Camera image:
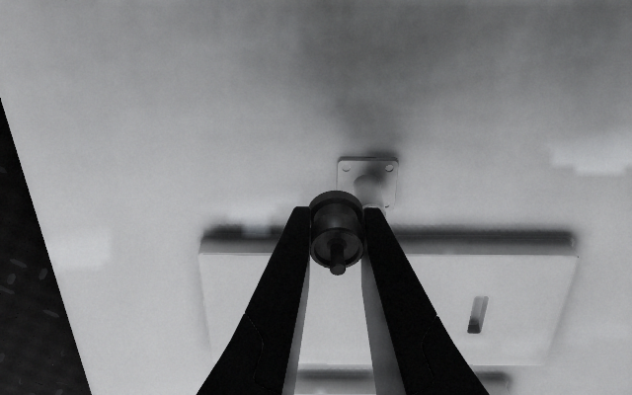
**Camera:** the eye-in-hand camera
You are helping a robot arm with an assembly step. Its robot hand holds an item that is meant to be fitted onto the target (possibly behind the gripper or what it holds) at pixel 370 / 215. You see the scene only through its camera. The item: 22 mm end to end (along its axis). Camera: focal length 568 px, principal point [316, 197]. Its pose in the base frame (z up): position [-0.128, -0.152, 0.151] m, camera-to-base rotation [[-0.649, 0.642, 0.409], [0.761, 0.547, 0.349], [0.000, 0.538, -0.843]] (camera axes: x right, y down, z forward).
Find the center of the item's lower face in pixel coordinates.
[335, 211]
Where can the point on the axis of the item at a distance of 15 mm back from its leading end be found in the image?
[336, 249]
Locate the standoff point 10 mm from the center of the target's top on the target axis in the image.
[374, 237]
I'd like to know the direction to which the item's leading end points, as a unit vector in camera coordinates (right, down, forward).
[0.00, -0.60, 0.80]
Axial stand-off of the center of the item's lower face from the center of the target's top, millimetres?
2.6 mm
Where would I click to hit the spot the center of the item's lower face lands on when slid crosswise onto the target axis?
[371, 221]
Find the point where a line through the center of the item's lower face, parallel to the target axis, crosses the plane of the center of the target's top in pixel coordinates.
[334, 206]
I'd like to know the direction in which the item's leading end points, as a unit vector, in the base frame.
[-0.05, -0.05, -1.00]
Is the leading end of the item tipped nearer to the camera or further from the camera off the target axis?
Nearer
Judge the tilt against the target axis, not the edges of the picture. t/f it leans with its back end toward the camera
false
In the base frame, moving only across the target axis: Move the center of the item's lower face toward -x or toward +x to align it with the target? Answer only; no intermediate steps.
-x
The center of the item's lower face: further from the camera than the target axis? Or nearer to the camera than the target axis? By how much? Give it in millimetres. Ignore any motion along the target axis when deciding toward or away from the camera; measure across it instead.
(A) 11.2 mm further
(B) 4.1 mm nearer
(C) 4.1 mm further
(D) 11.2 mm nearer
B
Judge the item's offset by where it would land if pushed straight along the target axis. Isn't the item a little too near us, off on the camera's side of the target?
Yes
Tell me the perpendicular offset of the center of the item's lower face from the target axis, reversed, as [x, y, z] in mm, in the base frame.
[-4.1, 9.4, 0.0]
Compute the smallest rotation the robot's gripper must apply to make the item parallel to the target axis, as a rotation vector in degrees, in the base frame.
[3, -3, 0]
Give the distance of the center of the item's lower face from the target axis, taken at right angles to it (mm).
10.3
